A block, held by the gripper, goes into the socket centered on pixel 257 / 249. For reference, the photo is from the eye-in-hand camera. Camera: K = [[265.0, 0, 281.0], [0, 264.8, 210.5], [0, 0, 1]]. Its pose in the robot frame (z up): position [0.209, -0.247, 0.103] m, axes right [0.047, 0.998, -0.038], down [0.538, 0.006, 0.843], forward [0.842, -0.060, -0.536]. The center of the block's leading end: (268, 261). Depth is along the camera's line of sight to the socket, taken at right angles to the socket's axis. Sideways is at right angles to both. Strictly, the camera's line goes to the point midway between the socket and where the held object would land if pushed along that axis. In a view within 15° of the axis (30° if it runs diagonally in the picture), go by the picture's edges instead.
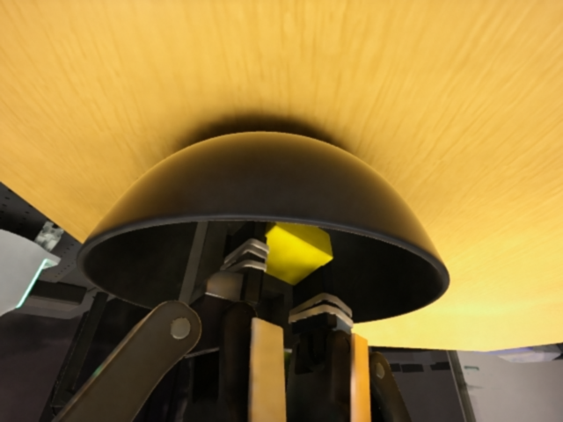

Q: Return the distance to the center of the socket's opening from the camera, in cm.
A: 15.0 cm
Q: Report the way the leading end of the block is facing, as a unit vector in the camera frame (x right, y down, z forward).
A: [-0.61, 0.59, 0.53]
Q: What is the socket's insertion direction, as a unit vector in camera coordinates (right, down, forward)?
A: [-0.52, 0.44, 0.73]
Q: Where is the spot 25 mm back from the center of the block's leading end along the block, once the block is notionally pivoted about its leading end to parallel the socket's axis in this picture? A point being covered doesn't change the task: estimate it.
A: (297, 243)
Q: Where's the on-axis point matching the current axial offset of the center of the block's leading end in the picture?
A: (270, 239)
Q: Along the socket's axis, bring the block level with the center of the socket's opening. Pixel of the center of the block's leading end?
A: (255, 269)
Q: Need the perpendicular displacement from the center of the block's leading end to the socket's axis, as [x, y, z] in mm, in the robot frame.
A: [0.0, -0.1, -12.1]
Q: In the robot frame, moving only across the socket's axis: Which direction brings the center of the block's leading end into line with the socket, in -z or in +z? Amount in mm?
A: -z, 12 mm
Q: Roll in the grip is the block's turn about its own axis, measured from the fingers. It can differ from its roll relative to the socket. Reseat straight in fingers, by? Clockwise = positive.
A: -5°
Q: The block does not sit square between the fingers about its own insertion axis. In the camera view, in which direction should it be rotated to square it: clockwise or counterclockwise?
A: Counterclockwise
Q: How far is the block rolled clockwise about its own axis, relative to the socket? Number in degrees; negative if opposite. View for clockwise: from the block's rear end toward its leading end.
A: 7
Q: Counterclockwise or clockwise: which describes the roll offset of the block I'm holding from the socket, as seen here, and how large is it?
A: Clockwise, 7°.
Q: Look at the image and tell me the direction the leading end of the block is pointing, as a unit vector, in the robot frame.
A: [0.73, -0.64, 0.24]
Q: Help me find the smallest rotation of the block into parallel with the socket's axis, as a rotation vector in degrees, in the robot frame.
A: [8, 11, 7]
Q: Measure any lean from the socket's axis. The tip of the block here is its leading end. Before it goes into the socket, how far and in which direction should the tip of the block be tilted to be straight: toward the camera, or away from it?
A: 15° away from the camera
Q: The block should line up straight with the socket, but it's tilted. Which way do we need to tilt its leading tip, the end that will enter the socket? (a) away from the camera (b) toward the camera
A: a
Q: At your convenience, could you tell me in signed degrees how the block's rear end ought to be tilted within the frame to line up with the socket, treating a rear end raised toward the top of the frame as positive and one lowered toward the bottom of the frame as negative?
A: -5°
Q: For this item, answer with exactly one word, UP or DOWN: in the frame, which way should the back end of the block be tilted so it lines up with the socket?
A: DOWN
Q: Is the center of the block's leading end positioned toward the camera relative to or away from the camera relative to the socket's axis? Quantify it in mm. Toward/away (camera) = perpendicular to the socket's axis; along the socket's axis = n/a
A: toward, 8 mm
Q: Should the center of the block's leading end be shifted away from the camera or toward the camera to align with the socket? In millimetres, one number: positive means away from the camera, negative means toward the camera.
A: 8
